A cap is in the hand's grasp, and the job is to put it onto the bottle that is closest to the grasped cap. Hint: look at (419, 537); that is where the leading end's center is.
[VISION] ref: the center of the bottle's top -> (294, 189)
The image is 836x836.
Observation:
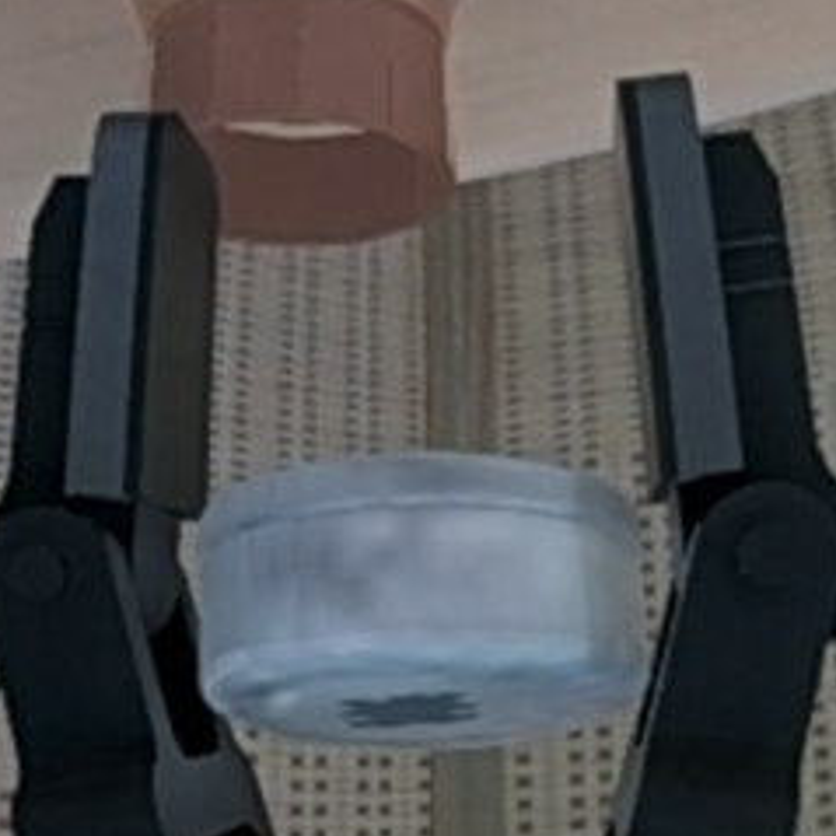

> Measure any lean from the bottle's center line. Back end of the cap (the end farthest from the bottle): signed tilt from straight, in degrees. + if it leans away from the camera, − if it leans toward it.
-11°

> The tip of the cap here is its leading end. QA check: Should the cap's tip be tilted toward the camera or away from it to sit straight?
The tip should be tilted 11° toward the camera.

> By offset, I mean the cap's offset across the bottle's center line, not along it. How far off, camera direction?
3 mm too close to the camera.
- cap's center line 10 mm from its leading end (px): (420, 635)
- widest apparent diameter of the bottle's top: 327 px
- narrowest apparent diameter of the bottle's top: 132 px
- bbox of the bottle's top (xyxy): [130, 115, 458, 249]
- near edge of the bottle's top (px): (288, 114)
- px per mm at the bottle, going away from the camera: 3.8
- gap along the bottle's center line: 0.038 m
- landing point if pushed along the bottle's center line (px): (414, 180)
